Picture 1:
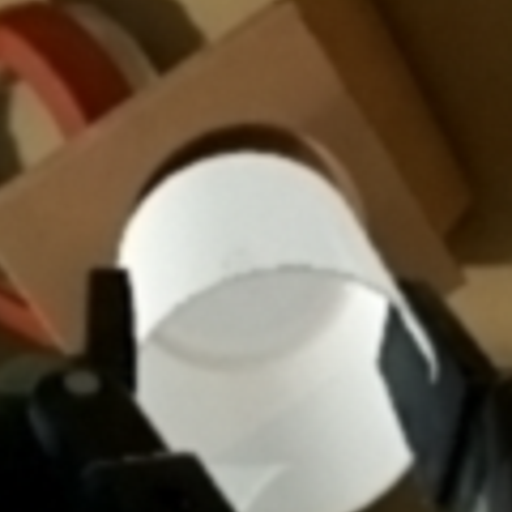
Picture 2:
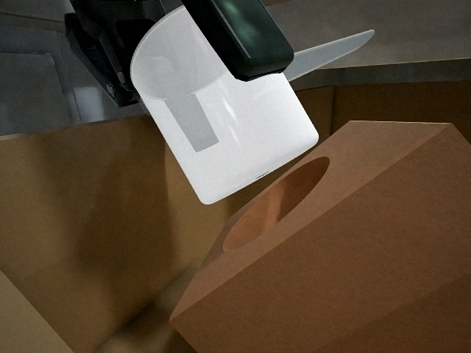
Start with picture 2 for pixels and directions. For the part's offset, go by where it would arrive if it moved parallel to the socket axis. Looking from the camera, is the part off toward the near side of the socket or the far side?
Near side
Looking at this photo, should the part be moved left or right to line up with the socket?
It should be moved left.
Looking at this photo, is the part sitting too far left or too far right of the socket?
It's sitting too far right.
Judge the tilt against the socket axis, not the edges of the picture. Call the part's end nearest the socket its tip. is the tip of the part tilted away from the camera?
no
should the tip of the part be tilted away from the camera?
yes
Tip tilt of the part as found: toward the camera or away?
As found, the tip is tilted 8° toward the camera.
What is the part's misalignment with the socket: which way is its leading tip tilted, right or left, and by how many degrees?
Left, 12 degrees
